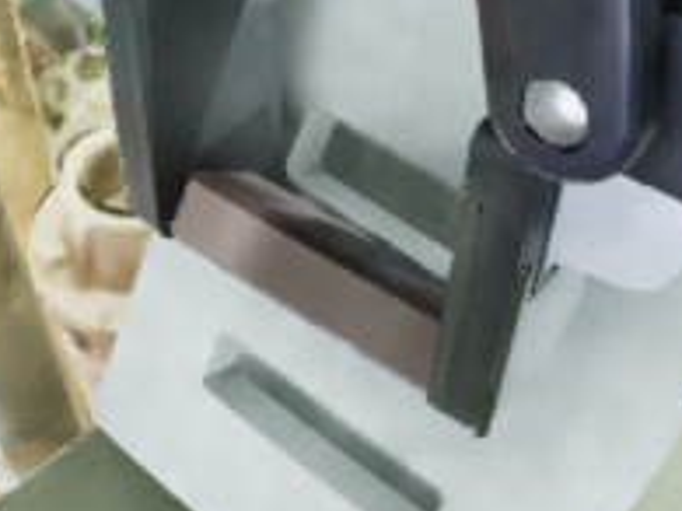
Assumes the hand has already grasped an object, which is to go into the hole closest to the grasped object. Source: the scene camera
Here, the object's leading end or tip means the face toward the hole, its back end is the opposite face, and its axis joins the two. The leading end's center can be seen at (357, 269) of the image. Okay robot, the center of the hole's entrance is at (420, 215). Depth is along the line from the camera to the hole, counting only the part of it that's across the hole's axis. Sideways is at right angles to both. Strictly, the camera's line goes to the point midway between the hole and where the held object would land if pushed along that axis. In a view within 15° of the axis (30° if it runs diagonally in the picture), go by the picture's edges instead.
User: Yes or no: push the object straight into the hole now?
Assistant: No. Swing the object's back end 6° down in the image and 8° away from the camera, pivoting on its leading end. Twist it 4° clockwise, as seen from its back end. Shift the object 3.4 mm up in the image and 7.5 mm towards the camera. Then guide it straight in.
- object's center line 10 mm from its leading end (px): (318, 274)
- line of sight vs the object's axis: 25°
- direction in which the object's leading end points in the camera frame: [0.49, 0.10, 0.86]
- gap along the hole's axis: 5.9 mm
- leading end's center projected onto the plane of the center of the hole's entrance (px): (381, 260)
